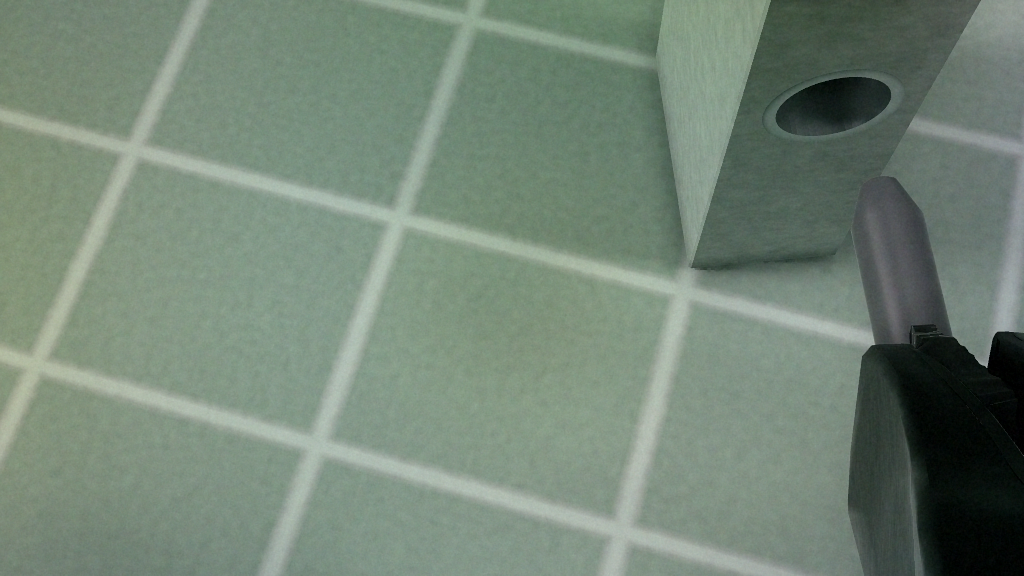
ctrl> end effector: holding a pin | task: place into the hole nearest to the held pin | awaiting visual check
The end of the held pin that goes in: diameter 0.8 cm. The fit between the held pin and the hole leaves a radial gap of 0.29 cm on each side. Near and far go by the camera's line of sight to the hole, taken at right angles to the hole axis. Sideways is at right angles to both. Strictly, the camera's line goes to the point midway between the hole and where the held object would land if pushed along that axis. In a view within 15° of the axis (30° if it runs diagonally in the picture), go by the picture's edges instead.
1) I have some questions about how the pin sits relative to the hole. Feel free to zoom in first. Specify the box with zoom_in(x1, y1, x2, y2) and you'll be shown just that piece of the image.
zoom_in(524, 0, 1024, 500)
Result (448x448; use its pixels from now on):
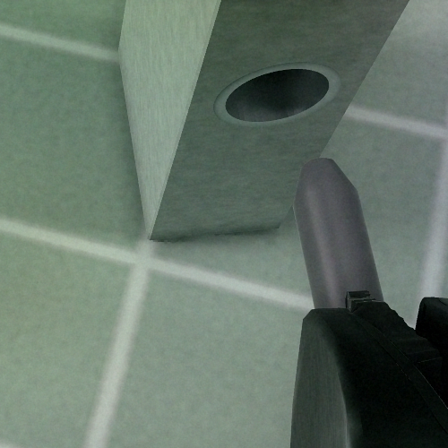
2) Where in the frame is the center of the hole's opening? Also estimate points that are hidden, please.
[276, 96]
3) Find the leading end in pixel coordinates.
[317, 163]
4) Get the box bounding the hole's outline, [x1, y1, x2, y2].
[225, 68, 329, 121]
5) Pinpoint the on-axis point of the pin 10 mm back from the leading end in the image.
[333, 236]
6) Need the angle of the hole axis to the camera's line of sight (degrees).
62
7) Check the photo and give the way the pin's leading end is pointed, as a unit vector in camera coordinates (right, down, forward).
[-0.09, -0.93, 0.36]
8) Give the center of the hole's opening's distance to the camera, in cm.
15.0 cm
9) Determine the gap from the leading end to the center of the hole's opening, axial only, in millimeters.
12.6
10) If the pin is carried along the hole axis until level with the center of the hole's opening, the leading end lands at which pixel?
[297, 78]
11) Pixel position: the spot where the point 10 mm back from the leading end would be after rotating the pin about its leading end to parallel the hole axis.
[333, 236]
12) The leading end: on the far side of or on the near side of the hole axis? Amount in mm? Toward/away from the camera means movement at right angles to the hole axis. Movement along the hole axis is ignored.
3.5 mm to the near side
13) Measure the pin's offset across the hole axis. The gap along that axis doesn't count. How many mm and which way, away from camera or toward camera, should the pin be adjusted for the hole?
3.5 mm away from the camera.
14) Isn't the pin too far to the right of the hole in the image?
Yes
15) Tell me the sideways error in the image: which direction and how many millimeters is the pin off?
Right, 3.1 mm
